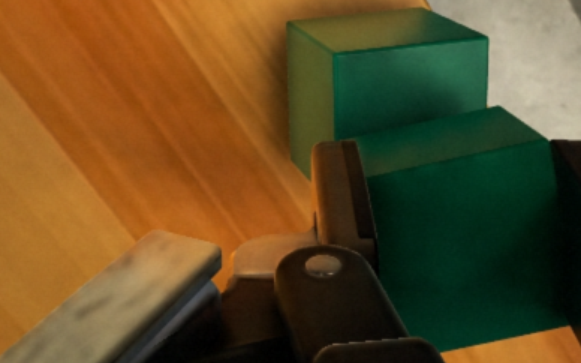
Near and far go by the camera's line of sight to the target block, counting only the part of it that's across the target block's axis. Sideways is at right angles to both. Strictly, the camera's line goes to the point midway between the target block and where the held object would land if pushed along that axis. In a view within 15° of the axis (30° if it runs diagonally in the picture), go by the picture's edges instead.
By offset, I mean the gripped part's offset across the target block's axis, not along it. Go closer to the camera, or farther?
Closer.
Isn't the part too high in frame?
No
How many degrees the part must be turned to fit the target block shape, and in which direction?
9° clockwise
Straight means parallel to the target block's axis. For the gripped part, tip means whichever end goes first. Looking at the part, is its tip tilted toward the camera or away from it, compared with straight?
away
